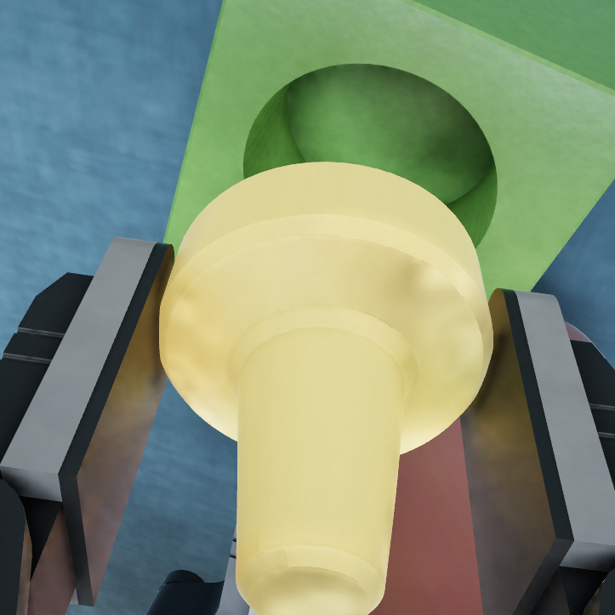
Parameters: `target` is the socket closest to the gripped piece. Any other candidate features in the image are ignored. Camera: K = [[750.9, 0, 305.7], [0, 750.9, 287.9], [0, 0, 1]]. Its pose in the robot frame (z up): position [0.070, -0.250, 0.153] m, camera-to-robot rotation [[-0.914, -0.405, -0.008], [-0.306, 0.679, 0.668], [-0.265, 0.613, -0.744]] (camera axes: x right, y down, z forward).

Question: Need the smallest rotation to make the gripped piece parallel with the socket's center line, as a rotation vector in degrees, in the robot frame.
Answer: [-3, 11, 0]

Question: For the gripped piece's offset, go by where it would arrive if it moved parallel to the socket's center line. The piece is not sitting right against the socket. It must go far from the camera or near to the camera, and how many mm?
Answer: Far from the camera, by 1.9 mm.

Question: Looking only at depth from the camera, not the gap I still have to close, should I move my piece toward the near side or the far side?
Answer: Toward the far side.

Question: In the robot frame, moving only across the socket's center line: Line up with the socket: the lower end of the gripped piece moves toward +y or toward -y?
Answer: +y

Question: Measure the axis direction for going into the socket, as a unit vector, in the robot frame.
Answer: [0.00, 0.00, -1.00]

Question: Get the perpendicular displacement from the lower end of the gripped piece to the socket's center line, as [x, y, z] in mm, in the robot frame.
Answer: [0.2, 1.9, 0.0]

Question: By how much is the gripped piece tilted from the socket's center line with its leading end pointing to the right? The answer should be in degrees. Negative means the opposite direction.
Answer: -11

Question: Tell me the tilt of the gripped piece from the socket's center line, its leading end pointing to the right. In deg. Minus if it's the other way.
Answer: -11
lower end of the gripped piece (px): (327, 292)
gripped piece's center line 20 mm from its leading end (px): (319, 402)
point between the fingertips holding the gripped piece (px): (322, 346)
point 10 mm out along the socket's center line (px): (353, 220)
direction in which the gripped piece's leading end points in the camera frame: [0.07, -0.65, 0.76]
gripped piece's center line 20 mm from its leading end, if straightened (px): (285, 396)
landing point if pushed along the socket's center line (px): (371, 180)
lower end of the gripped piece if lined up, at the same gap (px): (321, 300)
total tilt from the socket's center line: 11°
